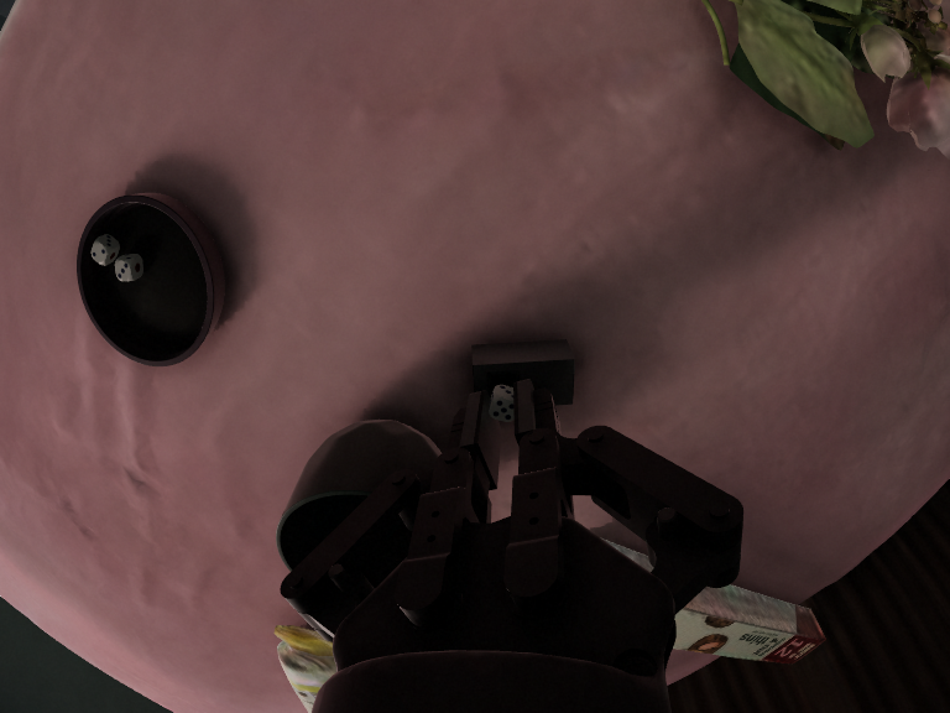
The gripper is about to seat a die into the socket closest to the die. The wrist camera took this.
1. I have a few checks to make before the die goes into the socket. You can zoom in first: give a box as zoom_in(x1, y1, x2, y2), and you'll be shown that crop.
zoom_in(440, 320, 570, 450)
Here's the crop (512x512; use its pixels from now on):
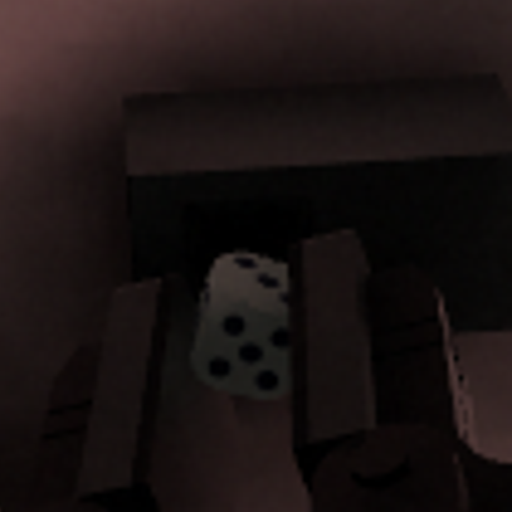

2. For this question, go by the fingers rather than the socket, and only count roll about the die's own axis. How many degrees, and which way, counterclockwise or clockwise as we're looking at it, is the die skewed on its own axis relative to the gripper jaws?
33 degrees clockwise

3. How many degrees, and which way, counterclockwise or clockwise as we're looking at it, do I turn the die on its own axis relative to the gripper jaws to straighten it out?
33 degrees counterclockwise

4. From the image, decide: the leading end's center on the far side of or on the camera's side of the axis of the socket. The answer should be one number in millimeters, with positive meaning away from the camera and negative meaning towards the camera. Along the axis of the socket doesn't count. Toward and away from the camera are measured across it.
+0.3

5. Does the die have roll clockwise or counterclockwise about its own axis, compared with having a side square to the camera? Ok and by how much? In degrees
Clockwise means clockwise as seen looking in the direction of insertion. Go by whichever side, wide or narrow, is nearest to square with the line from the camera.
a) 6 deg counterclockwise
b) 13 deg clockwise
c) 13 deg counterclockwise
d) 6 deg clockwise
b

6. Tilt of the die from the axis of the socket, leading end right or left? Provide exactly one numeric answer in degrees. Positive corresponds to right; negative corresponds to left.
+6

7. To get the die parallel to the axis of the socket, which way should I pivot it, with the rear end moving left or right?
right

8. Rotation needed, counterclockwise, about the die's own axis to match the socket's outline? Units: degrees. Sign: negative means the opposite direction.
+18
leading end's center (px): (254, 299)
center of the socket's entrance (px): (248, 255)
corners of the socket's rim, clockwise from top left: (191, 211), (302, 204), (303, 299), (196, 305)
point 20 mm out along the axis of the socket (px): (264, 357)
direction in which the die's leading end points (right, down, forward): [0.09, -0.42, 0.90]
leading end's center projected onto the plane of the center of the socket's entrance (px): (248, 258)
